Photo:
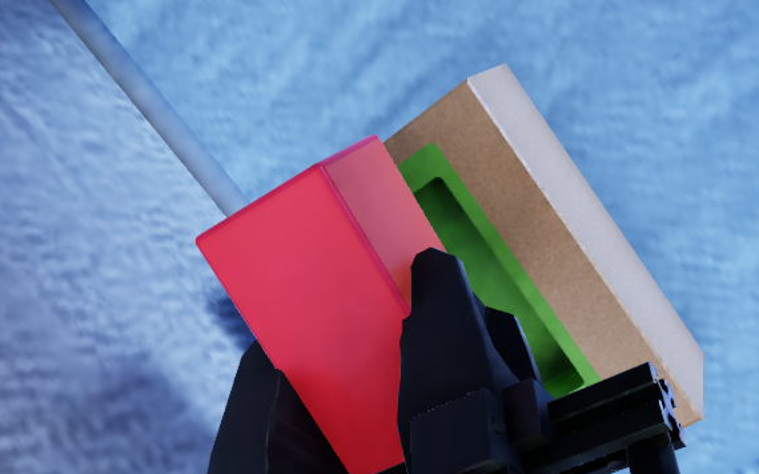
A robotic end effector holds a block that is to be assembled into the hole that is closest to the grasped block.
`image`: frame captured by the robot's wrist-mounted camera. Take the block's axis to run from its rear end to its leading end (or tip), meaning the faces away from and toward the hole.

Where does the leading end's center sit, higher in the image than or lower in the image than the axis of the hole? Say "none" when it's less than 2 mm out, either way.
higher
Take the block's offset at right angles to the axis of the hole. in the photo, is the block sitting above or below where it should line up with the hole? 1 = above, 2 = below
1
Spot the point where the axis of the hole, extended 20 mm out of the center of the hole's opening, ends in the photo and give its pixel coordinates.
(441, 342)
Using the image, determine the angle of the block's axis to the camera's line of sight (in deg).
27
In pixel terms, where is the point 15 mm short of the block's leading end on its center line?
(370, 318)
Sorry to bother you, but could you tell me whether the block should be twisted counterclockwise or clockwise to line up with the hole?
Counterclockwise
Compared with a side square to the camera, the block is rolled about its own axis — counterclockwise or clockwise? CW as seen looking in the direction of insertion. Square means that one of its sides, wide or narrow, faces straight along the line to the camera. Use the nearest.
clockwise
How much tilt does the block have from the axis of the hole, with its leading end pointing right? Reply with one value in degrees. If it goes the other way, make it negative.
-1
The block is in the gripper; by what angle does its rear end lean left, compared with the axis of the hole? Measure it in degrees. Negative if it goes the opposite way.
-1
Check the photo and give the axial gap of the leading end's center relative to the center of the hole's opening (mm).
30
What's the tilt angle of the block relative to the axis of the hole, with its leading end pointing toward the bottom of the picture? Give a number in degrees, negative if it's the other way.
-1
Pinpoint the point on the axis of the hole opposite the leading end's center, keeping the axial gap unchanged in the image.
(428, 359)
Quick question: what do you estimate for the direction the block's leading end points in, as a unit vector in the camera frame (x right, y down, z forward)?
[0.27, -0.34, 0.90]
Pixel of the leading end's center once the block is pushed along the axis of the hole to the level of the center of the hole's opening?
(434, 252)
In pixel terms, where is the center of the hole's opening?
(463, 312)
